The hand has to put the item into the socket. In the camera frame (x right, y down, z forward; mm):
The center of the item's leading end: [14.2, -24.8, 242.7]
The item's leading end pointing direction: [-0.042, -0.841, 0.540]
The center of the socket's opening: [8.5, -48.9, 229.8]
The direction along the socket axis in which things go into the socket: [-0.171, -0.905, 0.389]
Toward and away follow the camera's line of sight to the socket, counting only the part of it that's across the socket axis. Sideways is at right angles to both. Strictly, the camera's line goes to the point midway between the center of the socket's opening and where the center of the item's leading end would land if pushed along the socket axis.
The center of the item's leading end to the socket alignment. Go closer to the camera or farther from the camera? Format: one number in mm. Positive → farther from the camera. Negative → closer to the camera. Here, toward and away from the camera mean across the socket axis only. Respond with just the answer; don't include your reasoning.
-22
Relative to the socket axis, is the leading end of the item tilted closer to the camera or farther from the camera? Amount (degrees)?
Farther, 11°
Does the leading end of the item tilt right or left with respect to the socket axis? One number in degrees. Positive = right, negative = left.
6
